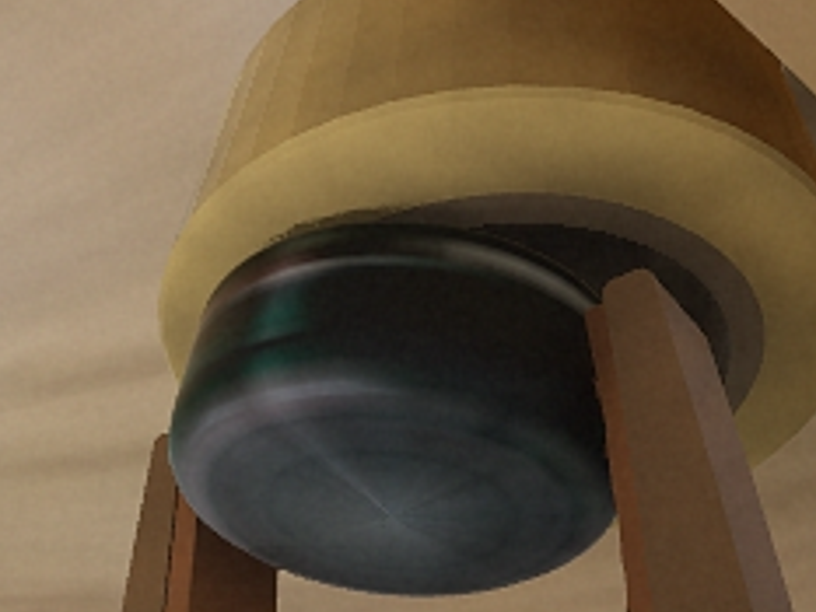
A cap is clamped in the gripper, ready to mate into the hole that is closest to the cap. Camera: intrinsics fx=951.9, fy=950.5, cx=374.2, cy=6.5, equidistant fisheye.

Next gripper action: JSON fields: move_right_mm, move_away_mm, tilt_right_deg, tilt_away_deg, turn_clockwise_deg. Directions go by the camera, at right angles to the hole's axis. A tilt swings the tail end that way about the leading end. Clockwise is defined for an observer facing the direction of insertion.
{"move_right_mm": 10.0, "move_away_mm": 3.3, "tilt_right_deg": 1, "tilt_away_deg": 0, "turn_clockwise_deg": 0}
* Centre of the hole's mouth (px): [512, 380]
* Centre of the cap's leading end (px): [410, 370]
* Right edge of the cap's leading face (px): [624, 375]
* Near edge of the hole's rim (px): [526, 223]
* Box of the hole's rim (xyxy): [294, 223, 730, 489]
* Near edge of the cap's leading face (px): [405, 216]
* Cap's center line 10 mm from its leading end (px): [400, 455]
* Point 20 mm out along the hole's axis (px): [512, 556]
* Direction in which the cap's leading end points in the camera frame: [0.11, -0.50, 0.86]
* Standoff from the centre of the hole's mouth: 2 mm
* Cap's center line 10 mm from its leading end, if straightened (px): [402, 456]
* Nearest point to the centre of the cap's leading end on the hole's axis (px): [512, 393]
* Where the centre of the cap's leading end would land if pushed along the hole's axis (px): [411, 357]
